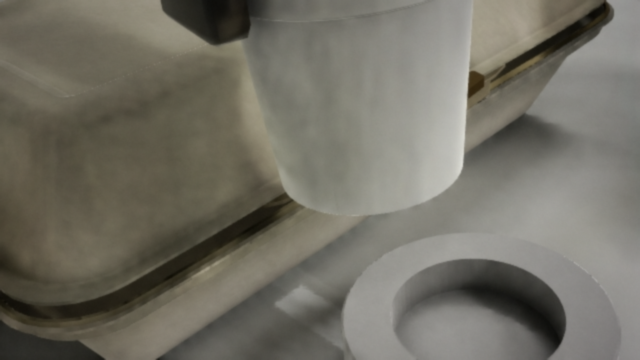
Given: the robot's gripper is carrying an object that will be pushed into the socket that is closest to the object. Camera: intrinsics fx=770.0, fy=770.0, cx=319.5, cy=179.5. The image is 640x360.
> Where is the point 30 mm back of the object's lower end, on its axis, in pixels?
(354, 24)
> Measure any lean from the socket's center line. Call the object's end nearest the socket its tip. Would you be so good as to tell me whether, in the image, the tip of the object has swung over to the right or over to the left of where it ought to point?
It has swung 3° over to the right.
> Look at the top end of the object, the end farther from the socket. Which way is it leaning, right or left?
Left
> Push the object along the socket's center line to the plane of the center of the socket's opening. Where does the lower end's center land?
(381, 320)
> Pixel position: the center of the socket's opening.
(476, 313)
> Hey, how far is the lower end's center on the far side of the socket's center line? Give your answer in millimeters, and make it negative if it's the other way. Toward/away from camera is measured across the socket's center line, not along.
-3
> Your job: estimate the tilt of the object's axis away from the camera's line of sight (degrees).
62 degrees
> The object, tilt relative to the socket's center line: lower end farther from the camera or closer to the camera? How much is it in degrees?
closer, 4 degrees
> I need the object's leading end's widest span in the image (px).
183 px
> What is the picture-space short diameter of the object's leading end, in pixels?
86 px
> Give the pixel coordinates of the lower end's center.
(371, 167)
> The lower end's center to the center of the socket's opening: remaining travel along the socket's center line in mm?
42 mm
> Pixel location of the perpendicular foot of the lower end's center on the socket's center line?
(480, 158)
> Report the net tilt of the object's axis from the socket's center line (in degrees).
5 degrees
